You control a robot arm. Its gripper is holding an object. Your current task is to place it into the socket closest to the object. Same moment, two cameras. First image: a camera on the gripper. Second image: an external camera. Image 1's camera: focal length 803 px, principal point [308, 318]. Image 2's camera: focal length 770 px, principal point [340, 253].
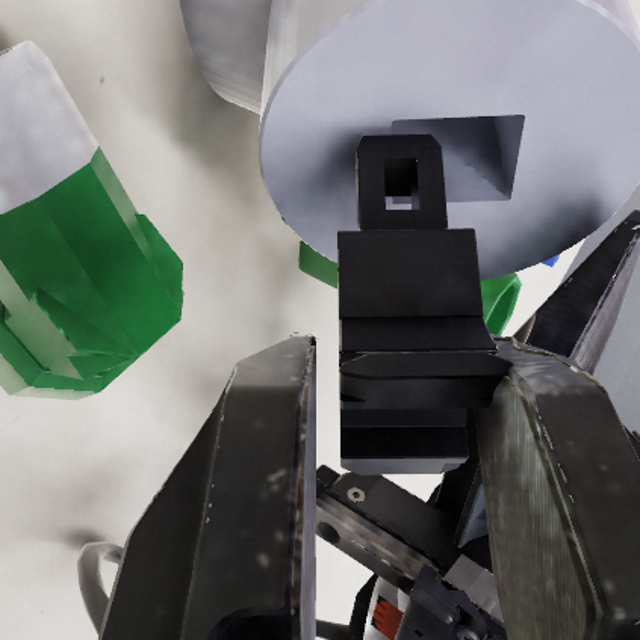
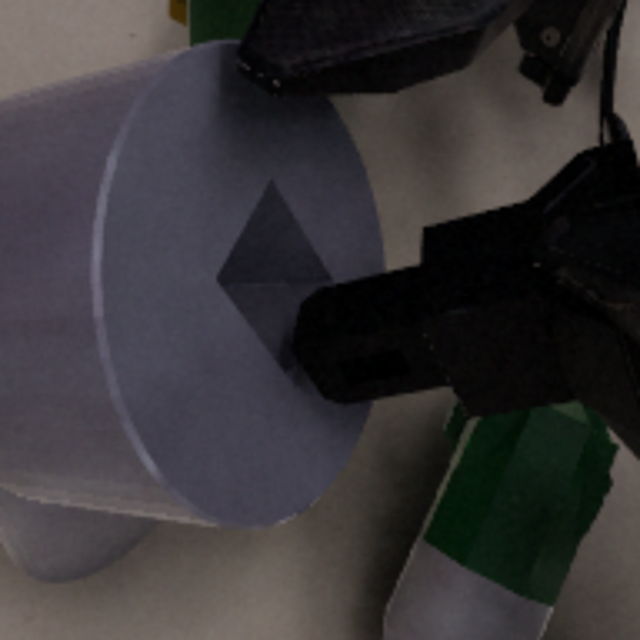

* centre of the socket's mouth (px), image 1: [454, 162]
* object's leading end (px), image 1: [396, 150]
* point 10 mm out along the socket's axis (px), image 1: [459, 208]
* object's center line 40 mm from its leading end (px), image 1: [409, 407]
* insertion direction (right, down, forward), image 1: [0.02, -0.80, 0.60]
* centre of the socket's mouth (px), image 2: [281, 280]
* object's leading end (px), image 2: [310, 351]
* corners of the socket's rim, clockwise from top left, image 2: [271, 178], [333, 280], [290, 380], [215, 279]
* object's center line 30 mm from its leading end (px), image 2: [542, 301]
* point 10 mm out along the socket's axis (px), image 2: [349, 276]
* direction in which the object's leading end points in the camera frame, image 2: [-0.91, 0.23, 0.35]
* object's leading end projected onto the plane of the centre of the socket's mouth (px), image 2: [299, 351]
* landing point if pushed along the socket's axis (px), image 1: [395, 142]
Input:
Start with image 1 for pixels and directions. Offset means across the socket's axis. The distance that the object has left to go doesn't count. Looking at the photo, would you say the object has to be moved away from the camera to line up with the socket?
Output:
Yes
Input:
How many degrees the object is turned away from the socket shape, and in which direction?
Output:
2° clockwise
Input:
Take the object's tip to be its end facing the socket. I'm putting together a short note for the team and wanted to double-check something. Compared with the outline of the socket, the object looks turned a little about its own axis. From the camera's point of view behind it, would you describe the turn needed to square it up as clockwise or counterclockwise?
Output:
Counterclockwise
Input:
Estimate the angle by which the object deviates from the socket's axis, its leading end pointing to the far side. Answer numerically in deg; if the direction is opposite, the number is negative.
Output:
-13
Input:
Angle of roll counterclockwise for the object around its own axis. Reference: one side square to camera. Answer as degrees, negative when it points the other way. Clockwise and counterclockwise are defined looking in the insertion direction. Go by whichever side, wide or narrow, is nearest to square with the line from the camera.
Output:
-5
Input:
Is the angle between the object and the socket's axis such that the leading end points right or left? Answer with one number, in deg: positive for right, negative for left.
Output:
1
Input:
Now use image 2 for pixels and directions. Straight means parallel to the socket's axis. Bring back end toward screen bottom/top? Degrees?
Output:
Toward screen bottom, 10°
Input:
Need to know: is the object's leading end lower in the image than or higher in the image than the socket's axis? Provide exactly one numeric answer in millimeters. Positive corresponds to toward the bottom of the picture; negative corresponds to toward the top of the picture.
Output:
9.2
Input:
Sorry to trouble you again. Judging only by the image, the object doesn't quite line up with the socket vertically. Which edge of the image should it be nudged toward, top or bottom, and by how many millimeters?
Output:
Top, 9.2 mm
